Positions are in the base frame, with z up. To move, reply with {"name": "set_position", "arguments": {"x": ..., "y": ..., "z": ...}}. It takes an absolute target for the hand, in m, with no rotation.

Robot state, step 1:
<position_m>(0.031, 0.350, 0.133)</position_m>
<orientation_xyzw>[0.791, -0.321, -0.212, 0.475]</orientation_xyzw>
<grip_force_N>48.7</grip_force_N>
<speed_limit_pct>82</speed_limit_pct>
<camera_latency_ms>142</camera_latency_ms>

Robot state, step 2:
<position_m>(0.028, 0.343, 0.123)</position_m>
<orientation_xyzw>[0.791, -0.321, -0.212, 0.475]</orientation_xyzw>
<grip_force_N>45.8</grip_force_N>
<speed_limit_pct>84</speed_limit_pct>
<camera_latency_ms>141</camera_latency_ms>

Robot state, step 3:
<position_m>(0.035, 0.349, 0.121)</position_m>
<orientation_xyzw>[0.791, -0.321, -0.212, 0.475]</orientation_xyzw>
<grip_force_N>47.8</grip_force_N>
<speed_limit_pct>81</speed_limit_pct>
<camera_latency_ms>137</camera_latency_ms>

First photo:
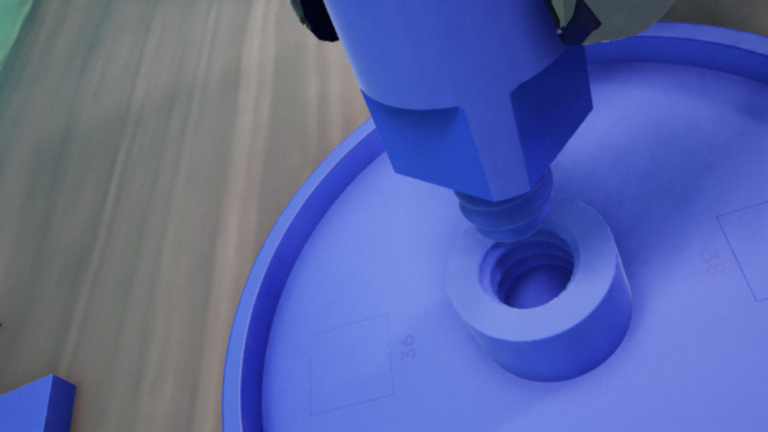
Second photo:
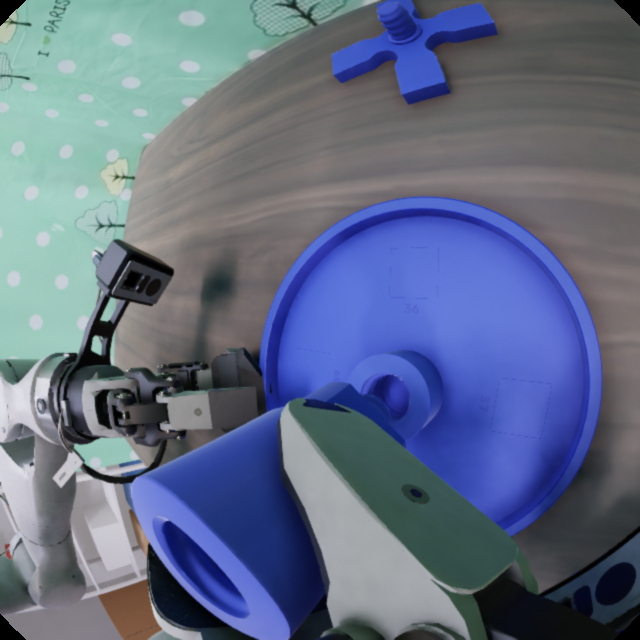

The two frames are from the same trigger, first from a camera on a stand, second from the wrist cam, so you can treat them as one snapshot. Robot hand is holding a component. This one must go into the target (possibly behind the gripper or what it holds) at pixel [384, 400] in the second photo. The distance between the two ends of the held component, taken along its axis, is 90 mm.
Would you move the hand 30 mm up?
{"name": "set_position", "arguments": {"x": 0.035, "y": 0.349, "z": 0.151}}
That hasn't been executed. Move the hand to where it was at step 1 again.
{"name": "set_position", "arguments": {"x": 0.031, "y": 0.350, "z": 0.133}}
